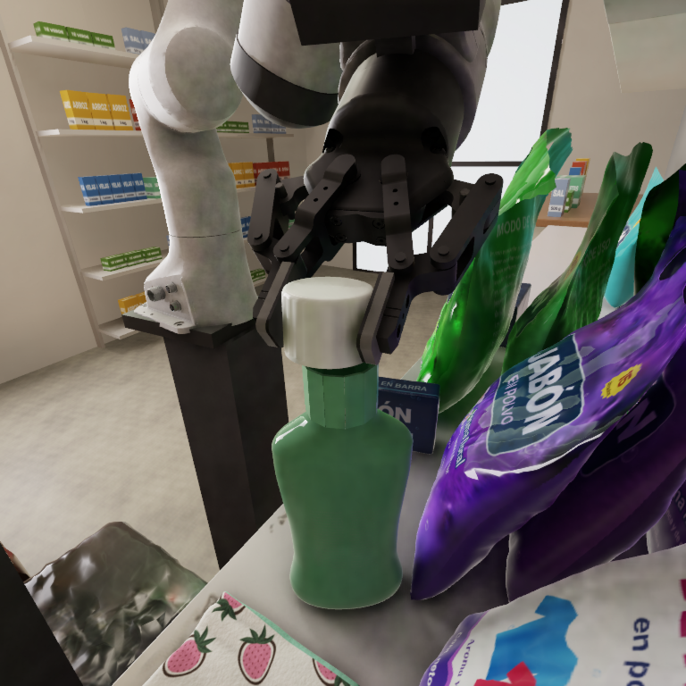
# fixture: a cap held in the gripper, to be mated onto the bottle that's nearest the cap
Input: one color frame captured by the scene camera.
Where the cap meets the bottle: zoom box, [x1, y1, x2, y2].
[210, 270, 370, 430]
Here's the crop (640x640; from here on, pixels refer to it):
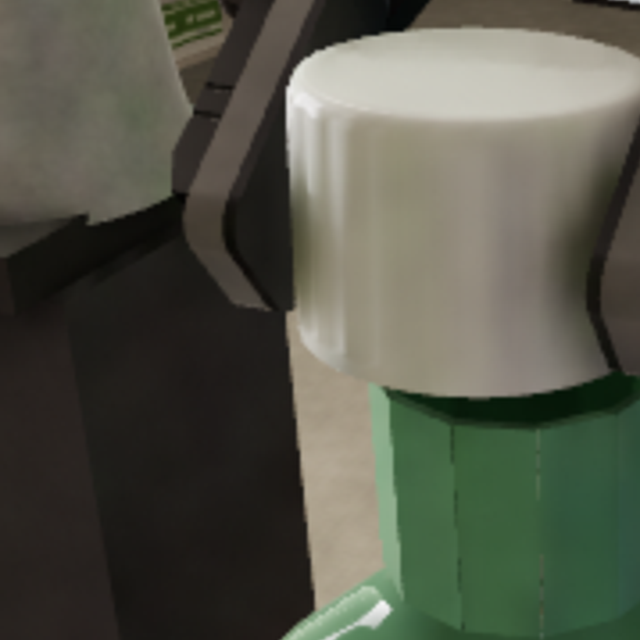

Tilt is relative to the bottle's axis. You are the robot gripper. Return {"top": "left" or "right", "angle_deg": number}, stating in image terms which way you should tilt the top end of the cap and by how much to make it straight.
{"top": "left", "angle_deg": 2}

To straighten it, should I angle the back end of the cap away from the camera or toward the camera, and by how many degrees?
Toward the camera, 2 degrees

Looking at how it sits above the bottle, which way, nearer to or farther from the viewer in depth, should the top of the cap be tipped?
Toward the viewer

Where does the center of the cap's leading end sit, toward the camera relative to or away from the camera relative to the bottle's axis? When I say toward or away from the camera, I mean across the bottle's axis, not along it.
Away

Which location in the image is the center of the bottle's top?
[523, 352]

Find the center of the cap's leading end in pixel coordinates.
[475, 322]

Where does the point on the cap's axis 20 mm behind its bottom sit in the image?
[474, 166]

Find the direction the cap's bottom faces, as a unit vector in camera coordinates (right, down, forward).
[-0.01, 0.92, 0.40]

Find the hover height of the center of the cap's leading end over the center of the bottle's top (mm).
3.2

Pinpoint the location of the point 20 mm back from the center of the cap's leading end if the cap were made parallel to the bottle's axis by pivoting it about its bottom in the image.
[468, 169]

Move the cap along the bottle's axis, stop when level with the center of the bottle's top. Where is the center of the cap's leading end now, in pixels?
[476, 345]
